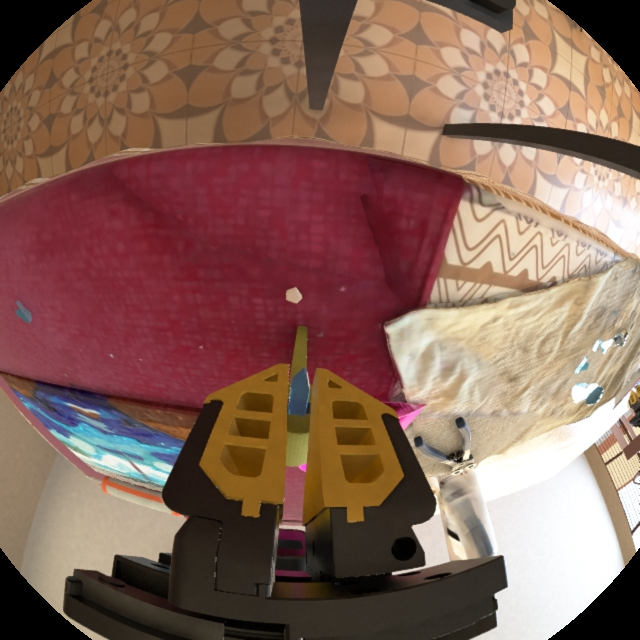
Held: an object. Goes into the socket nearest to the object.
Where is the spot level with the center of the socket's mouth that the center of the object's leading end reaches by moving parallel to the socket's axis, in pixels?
(295, 420)
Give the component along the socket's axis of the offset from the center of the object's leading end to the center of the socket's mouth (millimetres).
7
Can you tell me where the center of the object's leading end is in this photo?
(296, 413)
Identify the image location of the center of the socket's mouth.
(297, 405)
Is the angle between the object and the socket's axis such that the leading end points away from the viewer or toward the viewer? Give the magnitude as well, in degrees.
2° away
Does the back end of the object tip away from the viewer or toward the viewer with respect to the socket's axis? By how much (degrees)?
2° toward
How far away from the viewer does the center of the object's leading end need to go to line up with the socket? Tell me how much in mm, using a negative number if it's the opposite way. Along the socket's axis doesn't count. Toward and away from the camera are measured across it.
+9
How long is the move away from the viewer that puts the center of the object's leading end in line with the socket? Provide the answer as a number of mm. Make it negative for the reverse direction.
+9
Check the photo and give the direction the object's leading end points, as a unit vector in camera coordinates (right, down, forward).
[-0.13, 0.78, 0.61]
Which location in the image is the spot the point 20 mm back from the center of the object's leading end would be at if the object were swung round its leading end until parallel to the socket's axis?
(300, 387)
